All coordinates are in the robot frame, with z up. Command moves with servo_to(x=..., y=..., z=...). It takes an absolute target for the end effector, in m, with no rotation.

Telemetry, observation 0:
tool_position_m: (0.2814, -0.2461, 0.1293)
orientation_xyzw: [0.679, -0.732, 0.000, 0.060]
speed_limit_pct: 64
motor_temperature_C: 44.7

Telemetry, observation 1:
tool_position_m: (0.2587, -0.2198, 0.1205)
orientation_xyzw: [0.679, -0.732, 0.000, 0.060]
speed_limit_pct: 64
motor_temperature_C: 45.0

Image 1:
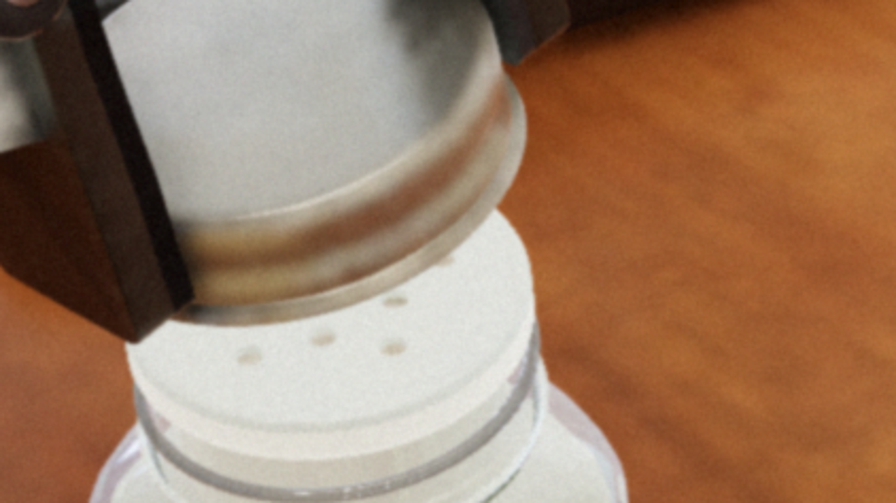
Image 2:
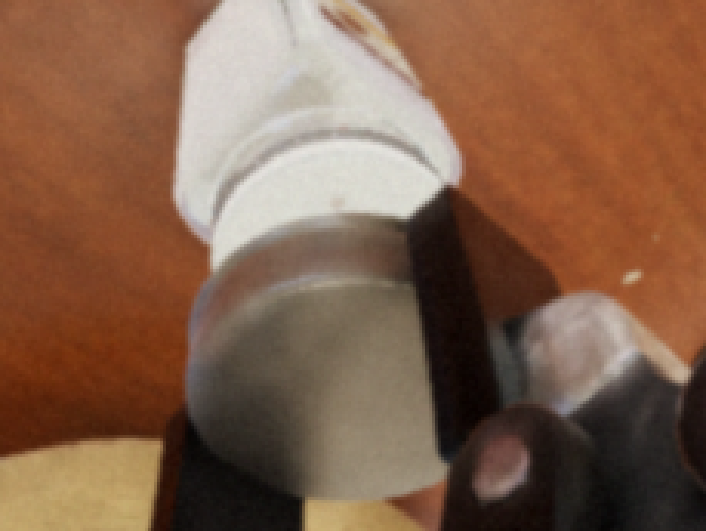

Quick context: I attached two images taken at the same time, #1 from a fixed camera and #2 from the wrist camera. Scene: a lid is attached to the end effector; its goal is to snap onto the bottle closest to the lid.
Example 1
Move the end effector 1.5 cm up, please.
servo_to(x=0.2587, y=-0.2198, z=0.1355)
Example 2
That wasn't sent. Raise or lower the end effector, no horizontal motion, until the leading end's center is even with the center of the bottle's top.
servo_to(x=0.2587, y=-0.2198, z=0.1050)
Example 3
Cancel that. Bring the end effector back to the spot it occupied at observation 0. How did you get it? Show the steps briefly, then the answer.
Now at (0.2587, -0.2198, 0.1205)
Move by (0.0227, -0.0263, 0.0088)
x: 0.2587 + 0.0227 = 0.2814
y: -0.2198 - 0.0263 = -0.2461
z: 0.1205 + 0.0088 = 0.1293
=> servo_to(x=0.2814, y=-0.2461, z=0.1293)
